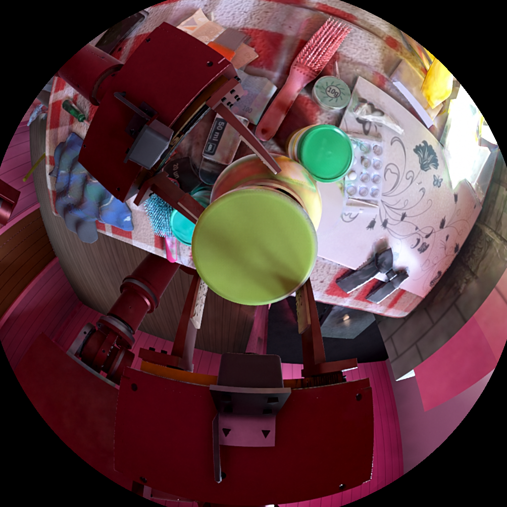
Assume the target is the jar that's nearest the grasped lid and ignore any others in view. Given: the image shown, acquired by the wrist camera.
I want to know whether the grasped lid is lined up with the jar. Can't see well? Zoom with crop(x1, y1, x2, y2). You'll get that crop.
crop(160, 150, 340, 330)
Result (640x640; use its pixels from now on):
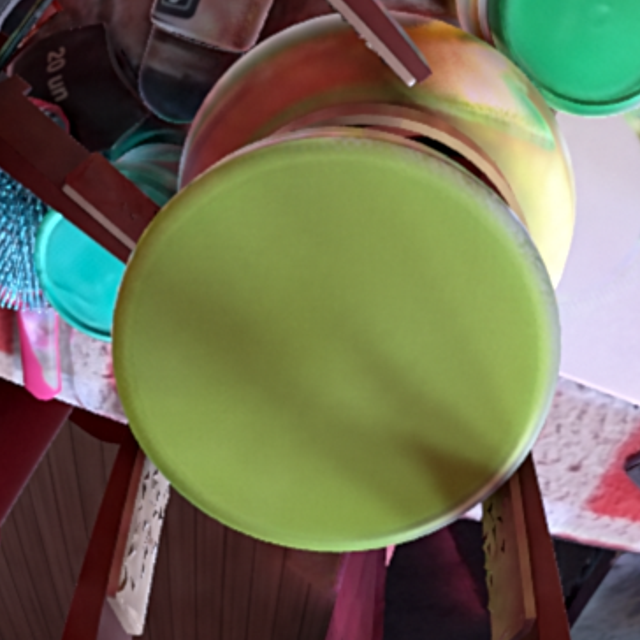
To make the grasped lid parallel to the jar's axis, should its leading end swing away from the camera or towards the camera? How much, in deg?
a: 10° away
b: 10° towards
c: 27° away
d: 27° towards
b
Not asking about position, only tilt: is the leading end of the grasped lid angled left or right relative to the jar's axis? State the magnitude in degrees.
4° left
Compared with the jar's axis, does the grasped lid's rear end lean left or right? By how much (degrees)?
4° right
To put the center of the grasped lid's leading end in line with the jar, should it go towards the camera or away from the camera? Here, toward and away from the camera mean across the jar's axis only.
towards
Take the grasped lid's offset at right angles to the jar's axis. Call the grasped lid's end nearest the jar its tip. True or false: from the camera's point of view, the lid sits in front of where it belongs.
False
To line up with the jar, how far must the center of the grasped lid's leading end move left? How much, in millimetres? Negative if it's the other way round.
-5
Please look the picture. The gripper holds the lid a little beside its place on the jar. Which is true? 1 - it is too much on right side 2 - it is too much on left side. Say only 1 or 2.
2
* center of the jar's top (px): (367, 281)
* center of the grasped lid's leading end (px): (336, 339)
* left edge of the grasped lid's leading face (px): (131, 316)
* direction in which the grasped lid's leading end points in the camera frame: [0.01, -0.41, 0.91]
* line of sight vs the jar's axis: 26°
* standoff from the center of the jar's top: 25 mm
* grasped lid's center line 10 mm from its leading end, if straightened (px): (331, 367)
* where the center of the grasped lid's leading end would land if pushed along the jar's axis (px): (346, 284)
